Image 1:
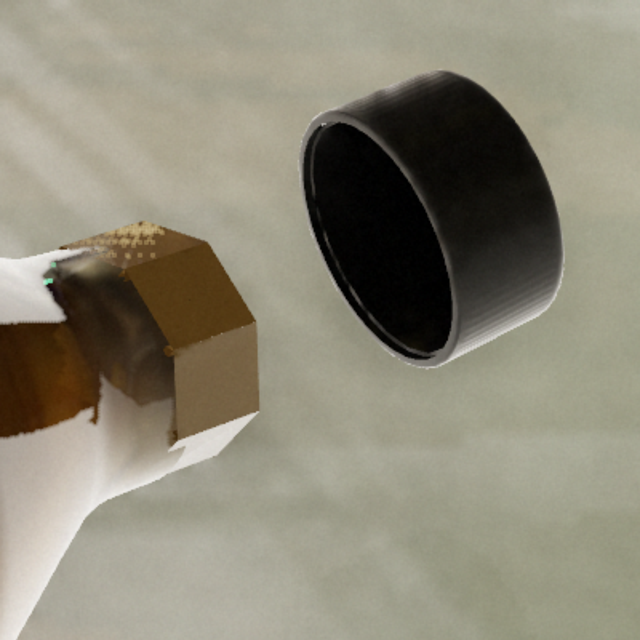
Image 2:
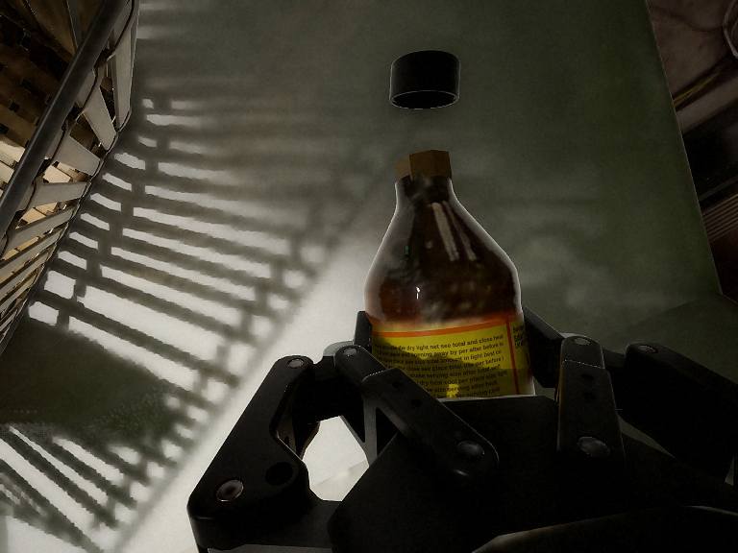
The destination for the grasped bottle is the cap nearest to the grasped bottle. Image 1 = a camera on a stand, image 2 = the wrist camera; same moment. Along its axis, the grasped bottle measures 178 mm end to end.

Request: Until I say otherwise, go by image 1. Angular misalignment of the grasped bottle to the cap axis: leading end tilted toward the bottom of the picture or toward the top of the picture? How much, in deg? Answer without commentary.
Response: Down, 5°
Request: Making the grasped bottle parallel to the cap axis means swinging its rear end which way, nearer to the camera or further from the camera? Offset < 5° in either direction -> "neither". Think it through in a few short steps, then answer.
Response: If it were straight, the grasped bottle would be seen about 68° from end-on
It's seen about 52° from end-on
Its rear end leans 68 - 52 = 16° nearer to the camera, so its leading end points further from the camera
So: Further
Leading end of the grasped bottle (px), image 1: (181, 338)
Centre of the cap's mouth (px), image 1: (378, 242)
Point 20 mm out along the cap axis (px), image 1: (224, 311)
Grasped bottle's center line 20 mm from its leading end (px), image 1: (34, 385)
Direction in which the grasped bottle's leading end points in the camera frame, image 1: [0.63, -0.27, 0.73]
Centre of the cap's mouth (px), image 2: (423, 100)
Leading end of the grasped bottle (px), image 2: (422, 160)
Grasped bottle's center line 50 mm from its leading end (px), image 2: (437, 266)
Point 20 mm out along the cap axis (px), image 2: (421, 147)
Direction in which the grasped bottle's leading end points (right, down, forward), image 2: [-0.14, -0.99, 0.03]
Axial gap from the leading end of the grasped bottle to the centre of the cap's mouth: 25.9 mm
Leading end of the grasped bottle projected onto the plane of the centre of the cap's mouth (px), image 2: (425, 100)
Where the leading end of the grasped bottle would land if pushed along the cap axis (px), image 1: (382, 247)
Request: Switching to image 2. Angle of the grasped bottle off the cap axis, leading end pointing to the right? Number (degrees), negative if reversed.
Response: -11
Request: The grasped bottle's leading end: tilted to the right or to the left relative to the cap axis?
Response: Left
